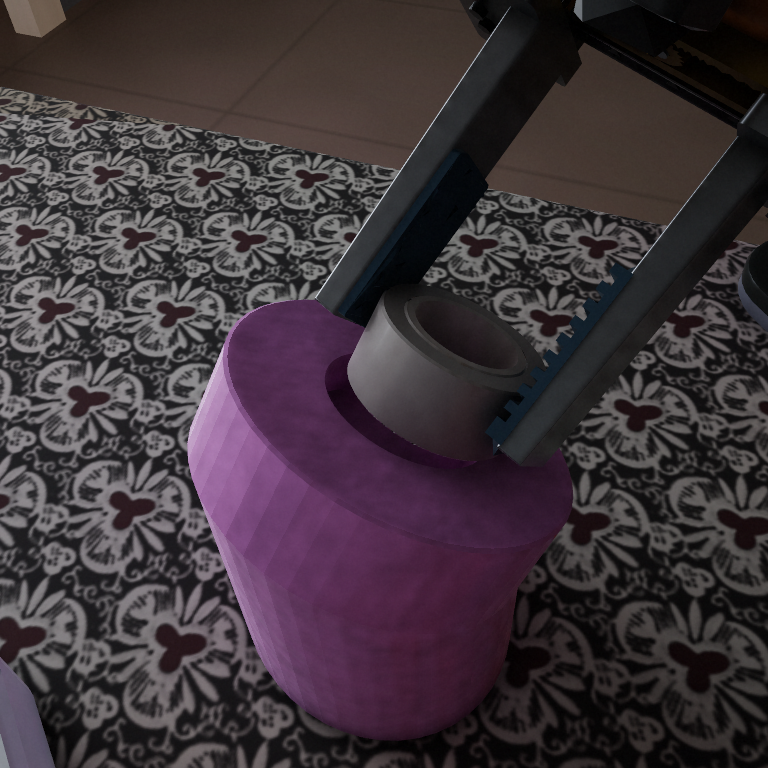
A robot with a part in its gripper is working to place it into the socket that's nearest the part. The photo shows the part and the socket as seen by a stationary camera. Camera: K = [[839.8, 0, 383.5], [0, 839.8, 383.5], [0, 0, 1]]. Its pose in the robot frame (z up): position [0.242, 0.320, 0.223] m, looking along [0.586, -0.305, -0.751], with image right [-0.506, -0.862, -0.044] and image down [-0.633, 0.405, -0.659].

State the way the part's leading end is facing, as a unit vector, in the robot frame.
[-0.01, 0.53, -0.85]
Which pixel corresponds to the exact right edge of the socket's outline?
(484, 451)
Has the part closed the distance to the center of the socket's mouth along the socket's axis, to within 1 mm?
no
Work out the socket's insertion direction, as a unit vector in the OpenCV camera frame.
[-0.41, 0.77, 0.48]
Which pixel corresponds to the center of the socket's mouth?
(406, 407)
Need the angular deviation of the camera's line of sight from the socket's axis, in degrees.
61°
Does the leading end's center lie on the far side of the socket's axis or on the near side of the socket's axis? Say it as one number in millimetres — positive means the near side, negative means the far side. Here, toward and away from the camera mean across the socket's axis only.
1
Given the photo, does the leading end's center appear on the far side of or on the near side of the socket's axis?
near side
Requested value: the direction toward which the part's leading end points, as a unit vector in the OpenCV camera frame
[-0.41, 0.78, 0.47]
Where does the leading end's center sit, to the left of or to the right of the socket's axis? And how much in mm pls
right, 4 mm
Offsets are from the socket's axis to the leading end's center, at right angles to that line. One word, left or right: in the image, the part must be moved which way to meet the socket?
left
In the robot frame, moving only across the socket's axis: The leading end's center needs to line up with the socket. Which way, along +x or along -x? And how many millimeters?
+x, 4 mm
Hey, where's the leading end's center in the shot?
(428, 401)
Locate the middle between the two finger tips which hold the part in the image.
(431, 379)
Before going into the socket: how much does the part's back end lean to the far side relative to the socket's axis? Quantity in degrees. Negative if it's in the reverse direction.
0
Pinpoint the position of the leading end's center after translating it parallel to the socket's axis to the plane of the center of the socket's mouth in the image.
(419, 417)
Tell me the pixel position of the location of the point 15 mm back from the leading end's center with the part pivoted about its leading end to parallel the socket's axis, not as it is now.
(458, 348)
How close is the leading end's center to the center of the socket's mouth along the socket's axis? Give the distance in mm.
5 mm
